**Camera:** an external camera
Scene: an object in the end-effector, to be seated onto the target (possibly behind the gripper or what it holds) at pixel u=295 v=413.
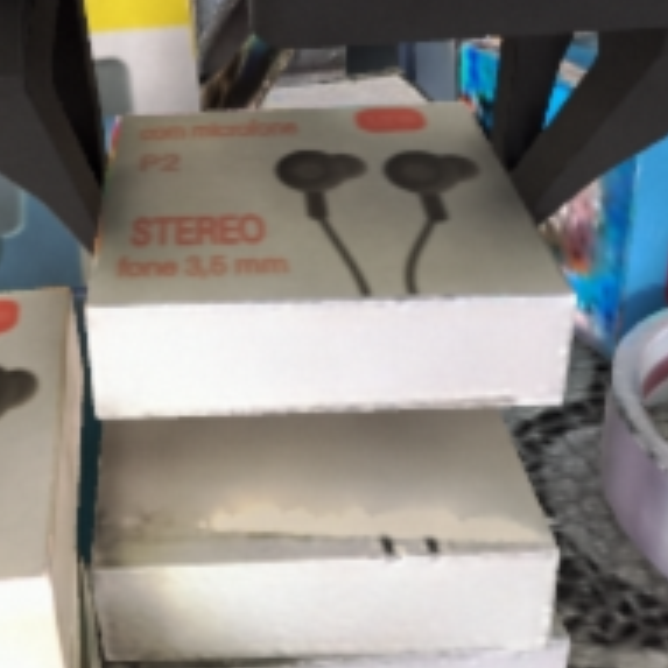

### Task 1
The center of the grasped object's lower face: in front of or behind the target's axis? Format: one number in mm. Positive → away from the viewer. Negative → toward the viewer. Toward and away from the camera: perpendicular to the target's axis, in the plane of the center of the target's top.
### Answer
15

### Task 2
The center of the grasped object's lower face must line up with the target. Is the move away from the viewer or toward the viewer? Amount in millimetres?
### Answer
15 mm toward

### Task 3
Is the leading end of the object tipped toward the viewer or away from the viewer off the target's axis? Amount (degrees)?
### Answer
0°

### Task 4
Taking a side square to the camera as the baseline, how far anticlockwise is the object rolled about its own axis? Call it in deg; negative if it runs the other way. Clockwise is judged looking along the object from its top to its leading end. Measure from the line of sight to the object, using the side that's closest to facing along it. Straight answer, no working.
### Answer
5

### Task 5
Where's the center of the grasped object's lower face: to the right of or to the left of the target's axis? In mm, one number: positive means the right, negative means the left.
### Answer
2

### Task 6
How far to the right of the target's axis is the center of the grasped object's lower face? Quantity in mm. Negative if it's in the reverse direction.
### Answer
2

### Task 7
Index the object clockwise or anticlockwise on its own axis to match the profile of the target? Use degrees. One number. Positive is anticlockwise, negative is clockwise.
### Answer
1

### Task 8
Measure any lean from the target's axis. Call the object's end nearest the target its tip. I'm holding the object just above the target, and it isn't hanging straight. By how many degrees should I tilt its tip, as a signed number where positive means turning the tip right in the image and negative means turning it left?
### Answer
2°
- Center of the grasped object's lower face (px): (302, 291)
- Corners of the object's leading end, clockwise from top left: (120, 205), (458, 193), (564, 415), (95, 420)
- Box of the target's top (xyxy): [87, 292, 564, 572]
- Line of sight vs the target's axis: 50°
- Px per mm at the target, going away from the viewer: 3.5
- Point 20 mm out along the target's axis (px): (290, 328)

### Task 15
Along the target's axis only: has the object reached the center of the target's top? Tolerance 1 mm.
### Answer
No
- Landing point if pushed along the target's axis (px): (305, 363)
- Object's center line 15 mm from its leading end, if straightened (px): (299, 226)
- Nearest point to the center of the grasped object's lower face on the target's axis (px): (291, 338)
